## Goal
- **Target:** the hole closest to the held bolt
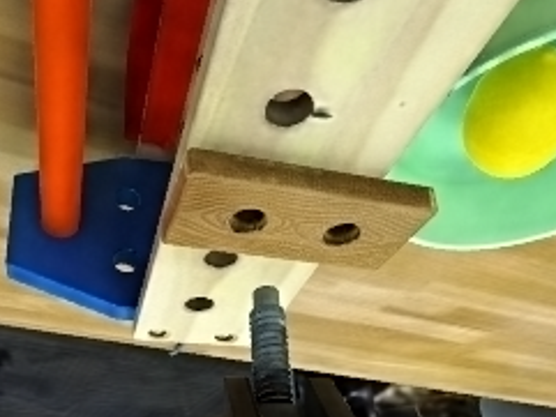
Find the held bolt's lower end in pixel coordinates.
(265, 292)
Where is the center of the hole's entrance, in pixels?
(248, 221)
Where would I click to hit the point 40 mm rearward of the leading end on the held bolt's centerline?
(273, 408)
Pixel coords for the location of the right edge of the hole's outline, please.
(267, 219)
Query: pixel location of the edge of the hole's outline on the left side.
(229, 224)
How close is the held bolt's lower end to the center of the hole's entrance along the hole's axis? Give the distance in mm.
33.1 mm
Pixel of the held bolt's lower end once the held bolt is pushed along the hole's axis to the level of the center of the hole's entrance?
(258, 205)
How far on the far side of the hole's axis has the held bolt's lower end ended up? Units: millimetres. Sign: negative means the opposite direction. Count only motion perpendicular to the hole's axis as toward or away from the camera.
-8.5
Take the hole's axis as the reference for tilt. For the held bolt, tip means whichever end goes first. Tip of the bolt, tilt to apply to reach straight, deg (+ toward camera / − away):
5°
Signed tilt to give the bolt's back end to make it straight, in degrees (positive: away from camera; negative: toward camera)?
+5°
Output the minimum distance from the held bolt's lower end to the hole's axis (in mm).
9.4 mm
